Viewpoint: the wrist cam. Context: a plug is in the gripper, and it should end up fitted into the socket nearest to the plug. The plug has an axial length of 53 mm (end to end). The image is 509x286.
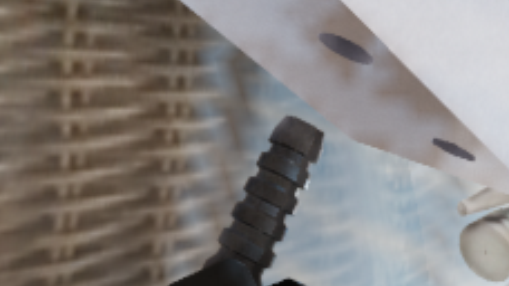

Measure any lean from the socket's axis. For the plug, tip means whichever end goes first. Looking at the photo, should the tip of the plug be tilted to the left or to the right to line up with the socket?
To the right.
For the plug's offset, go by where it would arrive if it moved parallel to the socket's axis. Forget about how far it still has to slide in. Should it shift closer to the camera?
Yes
